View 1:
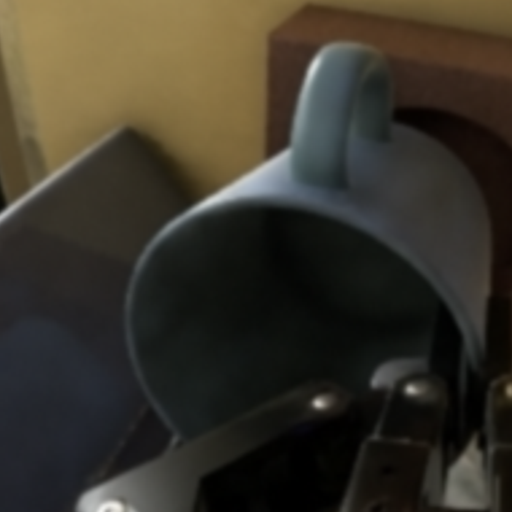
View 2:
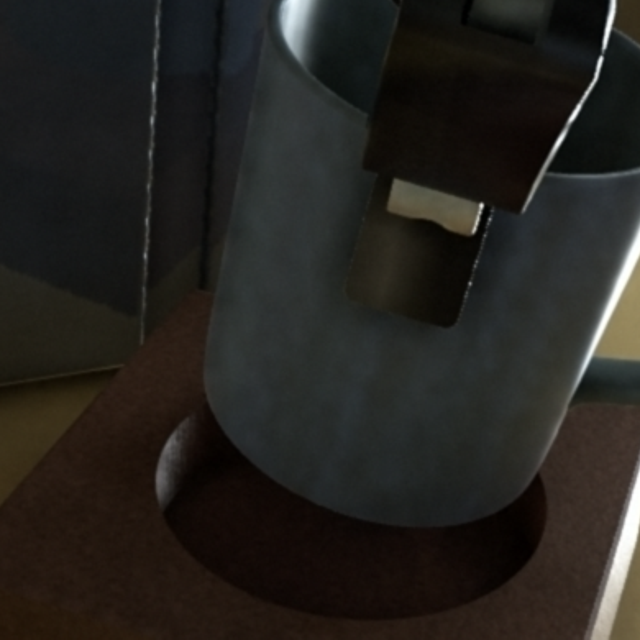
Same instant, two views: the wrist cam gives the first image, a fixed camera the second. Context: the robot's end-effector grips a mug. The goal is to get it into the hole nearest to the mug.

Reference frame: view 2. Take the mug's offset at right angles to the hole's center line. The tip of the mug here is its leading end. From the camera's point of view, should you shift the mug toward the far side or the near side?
The near side
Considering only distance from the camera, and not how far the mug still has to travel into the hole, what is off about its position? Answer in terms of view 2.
It is too far from the camera
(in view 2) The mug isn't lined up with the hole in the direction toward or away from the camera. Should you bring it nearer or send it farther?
Nearer
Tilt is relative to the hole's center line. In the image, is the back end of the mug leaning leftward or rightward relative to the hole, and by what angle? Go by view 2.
Rightward, 10°
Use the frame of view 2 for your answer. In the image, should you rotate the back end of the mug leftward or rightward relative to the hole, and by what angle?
Leftward, 10°
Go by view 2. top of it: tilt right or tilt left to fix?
left
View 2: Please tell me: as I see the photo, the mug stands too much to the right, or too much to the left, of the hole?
Too much to the right
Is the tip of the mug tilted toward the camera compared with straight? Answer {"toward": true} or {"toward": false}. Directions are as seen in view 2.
{"toward": false}
